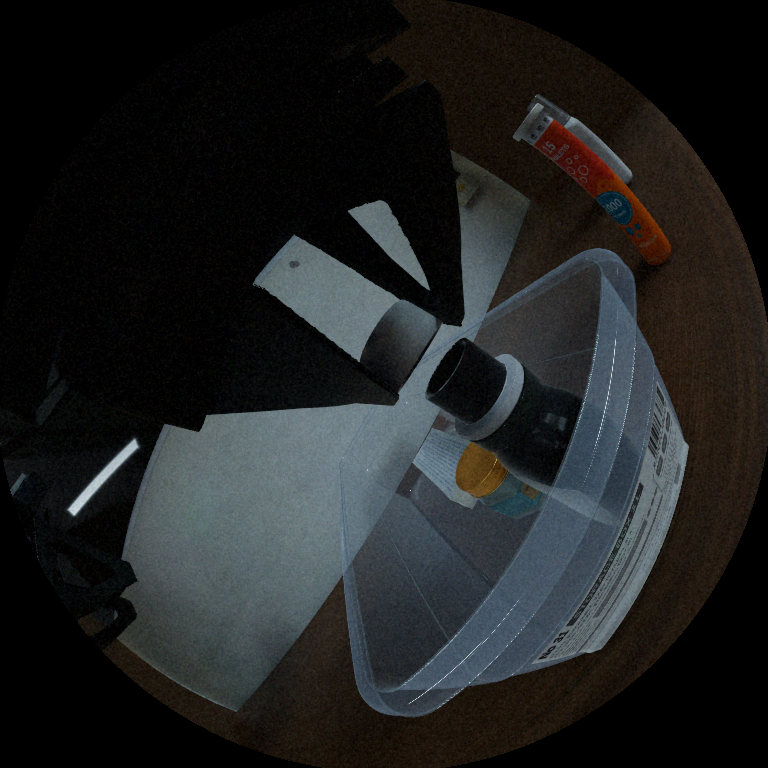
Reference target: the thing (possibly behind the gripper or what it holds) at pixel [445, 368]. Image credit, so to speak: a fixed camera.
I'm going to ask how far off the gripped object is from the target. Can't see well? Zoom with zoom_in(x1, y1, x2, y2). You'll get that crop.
zoom_in(360, 290, 490, 420)
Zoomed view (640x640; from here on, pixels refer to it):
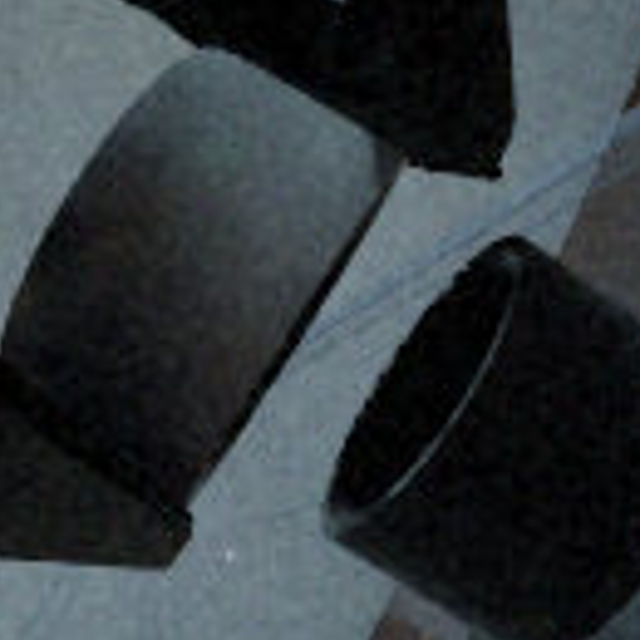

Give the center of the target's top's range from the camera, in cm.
8.1 cm

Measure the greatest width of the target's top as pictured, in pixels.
363 px

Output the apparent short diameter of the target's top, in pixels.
94 px

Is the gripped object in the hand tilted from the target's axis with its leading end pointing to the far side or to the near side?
near side

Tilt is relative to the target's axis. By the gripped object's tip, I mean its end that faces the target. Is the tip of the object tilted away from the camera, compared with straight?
No

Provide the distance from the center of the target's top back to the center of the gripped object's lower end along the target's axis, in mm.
6 mm

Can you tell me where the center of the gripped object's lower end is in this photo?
[297, 335]

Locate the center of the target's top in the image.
[421, 384]

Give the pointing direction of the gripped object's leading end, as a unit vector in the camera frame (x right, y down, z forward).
[0.84, 0.54, -0.10]

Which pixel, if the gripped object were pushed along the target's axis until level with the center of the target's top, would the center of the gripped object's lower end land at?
[364, 378]

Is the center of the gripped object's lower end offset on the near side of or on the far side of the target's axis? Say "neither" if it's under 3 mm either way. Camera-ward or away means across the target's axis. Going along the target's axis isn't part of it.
far side
